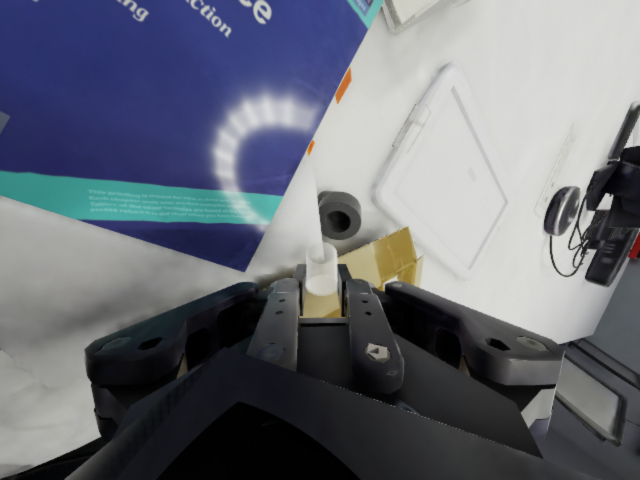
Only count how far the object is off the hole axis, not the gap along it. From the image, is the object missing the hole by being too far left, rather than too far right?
Yes

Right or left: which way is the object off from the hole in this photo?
It's off to the left.

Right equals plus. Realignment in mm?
7.9 mm

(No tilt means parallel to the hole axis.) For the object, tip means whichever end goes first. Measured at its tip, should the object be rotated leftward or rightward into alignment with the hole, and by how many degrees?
Rightward, 9°

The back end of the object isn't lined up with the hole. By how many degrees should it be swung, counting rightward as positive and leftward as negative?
-9°

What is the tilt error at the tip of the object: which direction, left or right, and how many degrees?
Left, 9°

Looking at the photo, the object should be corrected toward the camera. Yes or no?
No

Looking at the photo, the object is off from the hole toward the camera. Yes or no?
Yes
